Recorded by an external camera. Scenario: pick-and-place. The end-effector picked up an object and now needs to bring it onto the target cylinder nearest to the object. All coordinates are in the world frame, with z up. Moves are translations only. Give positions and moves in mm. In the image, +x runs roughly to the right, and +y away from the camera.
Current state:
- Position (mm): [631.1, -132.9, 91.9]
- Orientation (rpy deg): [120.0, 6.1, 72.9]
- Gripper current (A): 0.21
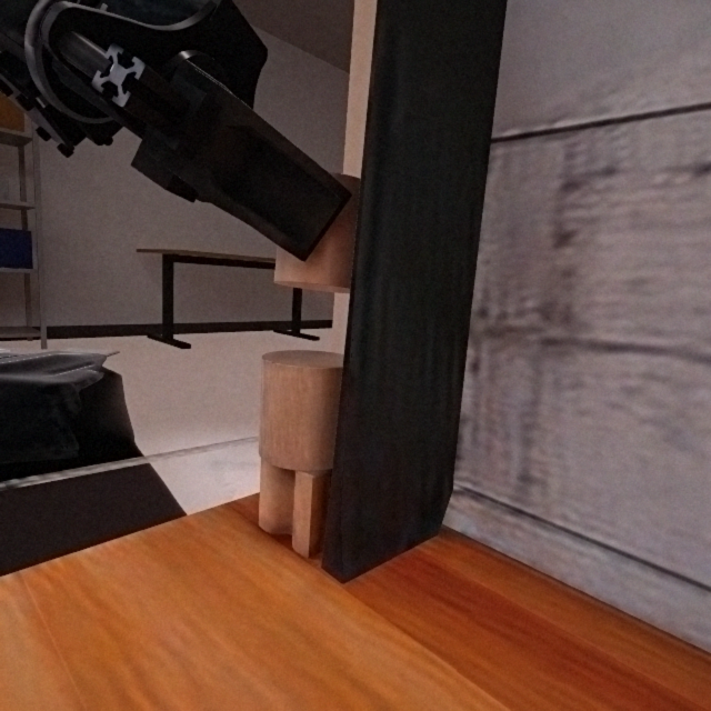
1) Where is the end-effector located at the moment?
[631.1, -132.9, 91.9]

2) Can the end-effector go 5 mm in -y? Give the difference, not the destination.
[0.0, -5.0, 0.0]
